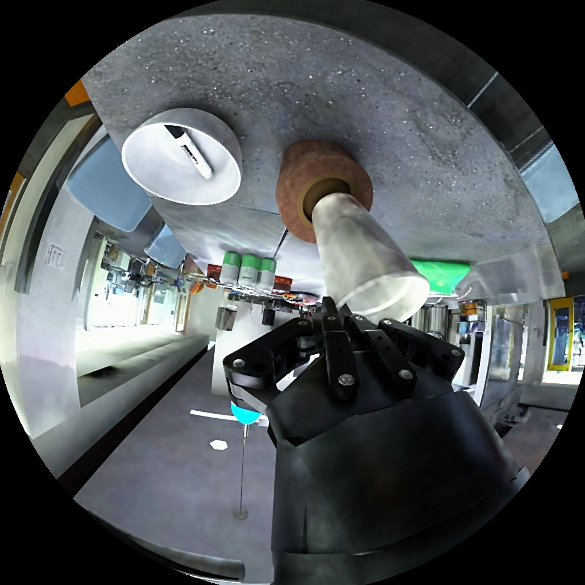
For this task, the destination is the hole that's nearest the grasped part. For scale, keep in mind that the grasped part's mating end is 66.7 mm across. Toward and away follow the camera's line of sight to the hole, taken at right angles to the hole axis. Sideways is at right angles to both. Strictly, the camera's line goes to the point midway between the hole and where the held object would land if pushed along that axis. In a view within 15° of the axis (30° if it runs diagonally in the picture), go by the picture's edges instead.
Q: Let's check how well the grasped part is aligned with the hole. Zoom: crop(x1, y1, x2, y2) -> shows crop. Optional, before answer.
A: crop(250, 150, 450, 350)
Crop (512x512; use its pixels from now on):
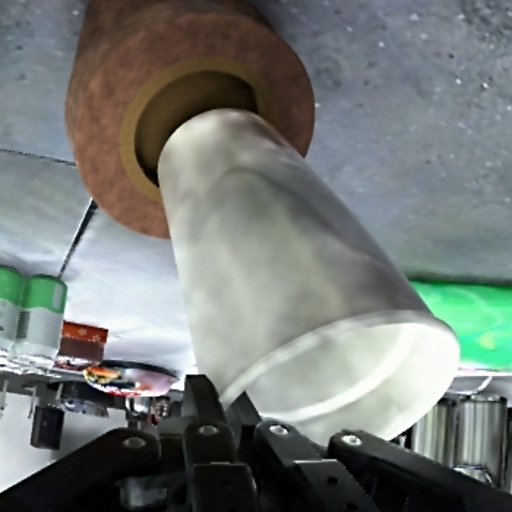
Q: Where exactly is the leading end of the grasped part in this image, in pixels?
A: (220, 164)
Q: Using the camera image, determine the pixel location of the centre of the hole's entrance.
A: (203, 136)
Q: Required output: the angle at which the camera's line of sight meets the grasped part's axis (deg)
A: 36
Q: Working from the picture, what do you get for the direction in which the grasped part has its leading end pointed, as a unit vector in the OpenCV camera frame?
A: [-0.13, -0.79, 0.61]
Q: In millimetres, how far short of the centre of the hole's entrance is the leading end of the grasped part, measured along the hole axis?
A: 3 mm
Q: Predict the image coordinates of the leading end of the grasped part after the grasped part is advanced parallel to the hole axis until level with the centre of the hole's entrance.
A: (218, 161)
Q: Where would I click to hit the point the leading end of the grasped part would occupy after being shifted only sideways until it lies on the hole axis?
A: (205, 139)
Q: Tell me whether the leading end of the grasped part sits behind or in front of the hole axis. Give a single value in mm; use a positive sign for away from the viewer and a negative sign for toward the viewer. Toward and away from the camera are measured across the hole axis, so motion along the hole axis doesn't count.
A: 17
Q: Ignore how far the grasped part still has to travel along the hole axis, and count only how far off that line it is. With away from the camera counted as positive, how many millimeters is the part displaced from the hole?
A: 17 mm
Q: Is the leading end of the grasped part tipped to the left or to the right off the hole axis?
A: Right
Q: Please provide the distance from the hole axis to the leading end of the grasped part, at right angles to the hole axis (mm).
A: 17
